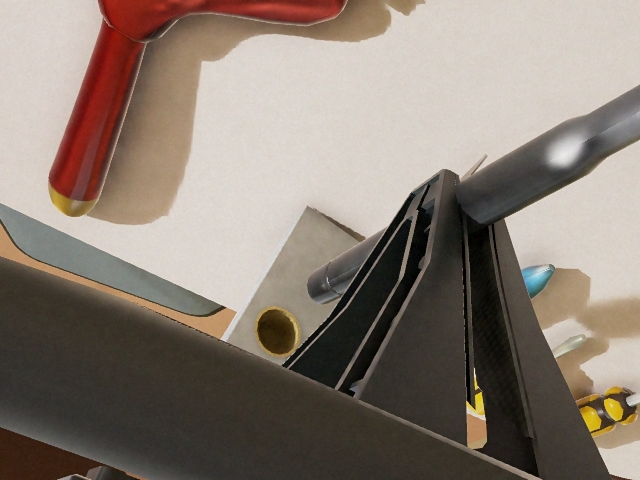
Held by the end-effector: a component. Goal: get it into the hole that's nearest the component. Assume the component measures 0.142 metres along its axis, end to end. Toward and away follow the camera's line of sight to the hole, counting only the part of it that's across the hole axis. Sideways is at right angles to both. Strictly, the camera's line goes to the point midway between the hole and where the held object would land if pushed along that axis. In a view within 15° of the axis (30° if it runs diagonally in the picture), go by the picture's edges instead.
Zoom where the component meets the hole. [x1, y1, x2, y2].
[220, 190, 390, 360]
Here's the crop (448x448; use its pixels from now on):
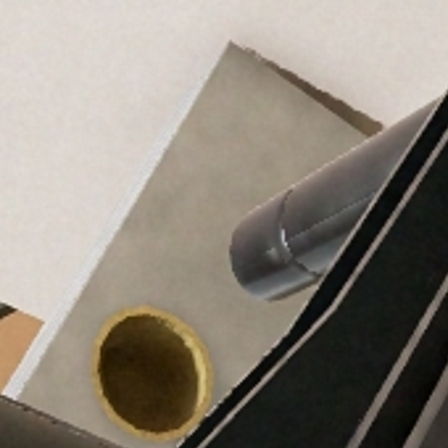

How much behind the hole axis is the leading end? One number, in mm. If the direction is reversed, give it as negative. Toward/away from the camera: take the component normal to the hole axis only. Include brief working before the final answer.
Leading end at [266, 256], hole at [152, 373]
Gap along the axis ≈ 28.8 mm
Pushed straight in, it lands at [161, 355]
Its miss has a component of 18.9 px away from the viewer
Scale that way ≈ 6.69 px/mm
Offset = 18.9 / 6.69 = 2.8 mm
So: 2.8

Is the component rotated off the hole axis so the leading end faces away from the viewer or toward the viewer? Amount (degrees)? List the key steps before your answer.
Leading end at [266, 256]
20 mm back along its center line: [351, 210]
If it were straight, that would be at [353, 173]
The difference has a component of 23.8 px toward the viewer
At about 7.09 px/mm, that's 23.8 / 7.09 = 3.4 mm
Its back end leans asin(3.4 / 20) = 10° that way, so its leading end points away from the viewer
So: Away, 10 deg

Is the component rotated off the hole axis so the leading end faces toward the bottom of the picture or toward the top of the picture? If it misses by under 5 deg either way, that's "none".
Up
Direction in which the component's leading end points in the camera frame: [-0.44, 0.30, 0.85]
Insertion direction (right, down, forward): [-0.45, 0.49, 0.75]
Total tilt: 12 deg
